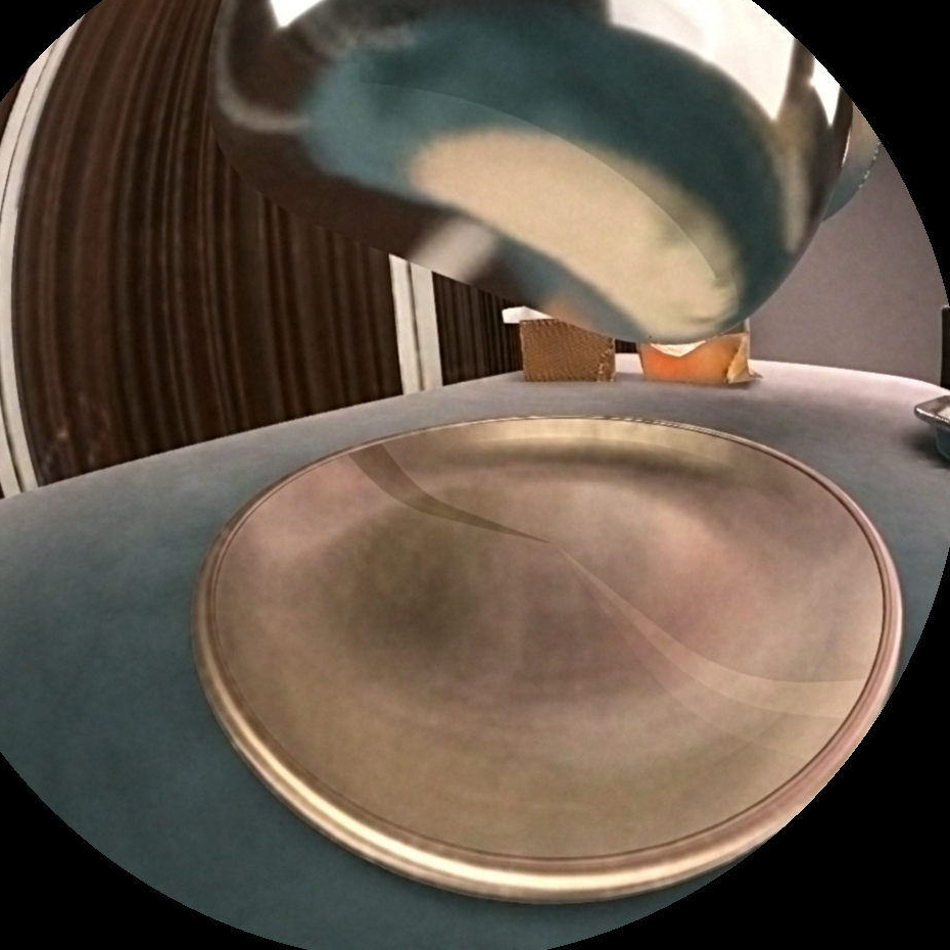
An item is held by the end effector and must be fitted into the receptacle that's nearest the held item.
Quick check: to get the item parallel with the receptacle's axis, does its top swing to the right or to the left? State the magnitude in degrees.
Left, 27°
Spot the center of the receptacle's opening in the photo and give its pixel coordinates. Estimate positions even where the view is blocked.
(558, 485)
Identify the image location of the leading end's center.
(456, 262)
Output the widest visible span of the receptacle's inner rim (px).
672 px
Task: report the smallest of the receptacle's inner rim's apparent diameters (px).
434 px
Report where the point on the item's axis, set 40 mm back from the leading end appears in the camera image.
(526, 97)
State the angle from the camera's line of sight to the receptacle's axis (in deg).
67°
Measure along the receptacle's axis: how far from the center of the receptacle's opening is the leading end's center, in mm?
44.0 mm
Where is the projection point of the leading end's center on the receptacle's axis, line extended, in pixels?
(549, 257)
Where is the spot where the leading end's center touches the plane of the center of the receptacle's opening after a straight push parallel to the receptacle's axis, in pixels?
(473, 490)
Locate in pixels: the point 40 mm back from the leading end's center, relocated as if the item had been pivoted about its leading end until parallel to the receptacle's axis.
(435, 91)
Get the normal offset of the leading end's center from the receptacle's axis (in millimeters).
17.2 mm
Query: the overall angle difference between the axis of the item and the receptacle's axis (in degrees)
27°
